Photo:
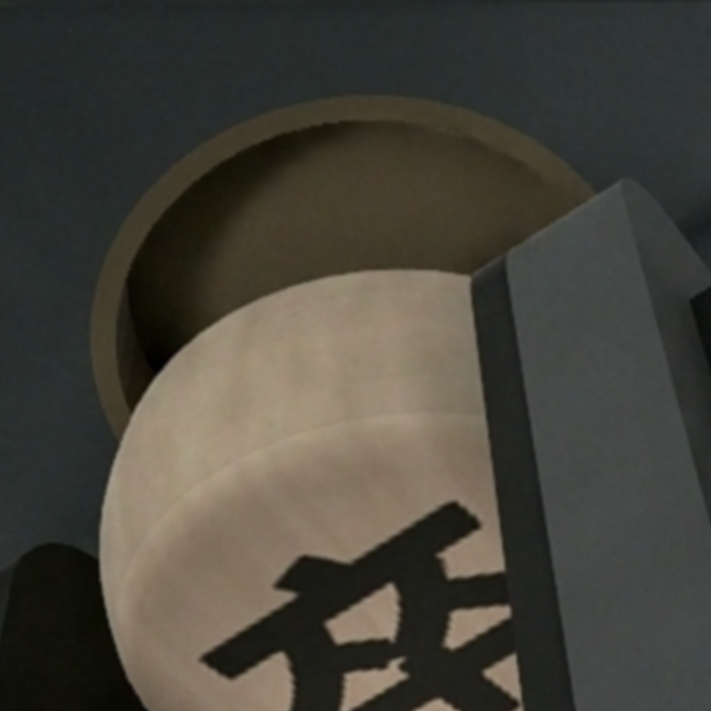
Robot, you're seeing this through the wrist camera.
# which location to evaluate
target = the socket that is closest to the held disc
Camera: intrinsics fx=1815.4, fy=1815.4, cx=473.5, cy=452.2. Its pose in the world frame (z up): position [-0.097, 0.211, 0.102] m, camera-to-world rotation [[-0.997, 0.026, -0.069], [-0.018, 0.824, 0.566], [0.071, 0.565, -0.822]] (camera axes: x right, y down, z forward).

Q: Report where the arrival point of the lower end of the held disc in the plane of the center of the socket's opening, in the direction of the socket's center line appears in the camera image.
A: (375, 339)
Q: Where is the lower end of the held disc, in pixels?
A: (381, 460)
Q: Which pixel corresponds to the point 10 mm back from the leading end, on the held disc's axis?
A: (403, 629)
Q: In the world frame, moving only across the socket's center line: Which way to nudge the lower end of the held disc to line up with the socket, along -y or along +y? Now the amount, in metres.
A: 0.0009 m +y
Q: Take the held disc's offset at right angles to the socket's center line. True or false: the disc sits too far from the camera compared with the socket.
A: False
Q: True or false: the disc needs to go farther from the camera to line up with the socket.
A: True
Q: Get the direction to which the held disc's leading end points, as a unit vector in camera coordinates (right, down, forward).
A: [-0.13, -0.69, 0.71]
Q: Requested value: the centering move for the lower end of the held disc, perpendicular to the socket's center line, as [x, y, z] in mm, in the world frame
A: [0.2, 0.9, 0.0]
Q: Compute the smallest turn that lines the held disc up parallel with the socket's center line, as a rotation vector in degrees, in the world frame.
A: [10, 3, 0]
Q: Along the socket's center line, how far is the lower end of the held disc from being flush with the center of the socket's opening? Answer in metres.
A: 0.0105 m
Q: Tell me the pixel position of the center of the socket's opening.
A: (372, 354)
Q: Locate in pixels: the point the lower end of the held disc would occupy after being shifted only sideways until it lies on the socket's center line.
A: (378, 476)
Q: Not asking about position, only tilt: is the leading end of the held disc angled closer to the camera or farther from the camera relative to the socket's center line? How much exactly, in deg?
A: 10° closer
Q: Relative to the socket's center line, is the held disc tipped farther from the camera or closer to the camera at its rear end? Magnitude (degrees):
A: 10° farther
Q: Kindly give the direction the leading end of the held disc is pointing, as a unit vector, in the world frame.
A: [0.06, -0.17, -0.98]
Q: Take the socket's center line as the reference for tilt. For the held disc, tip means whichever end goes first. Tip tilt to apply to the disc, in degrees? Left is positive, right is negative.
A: -3°
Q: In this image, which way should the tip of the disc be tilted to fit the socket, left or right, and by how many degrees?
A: Right, 3 degrees
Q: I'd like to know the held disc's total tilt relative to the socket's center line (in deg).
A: 10
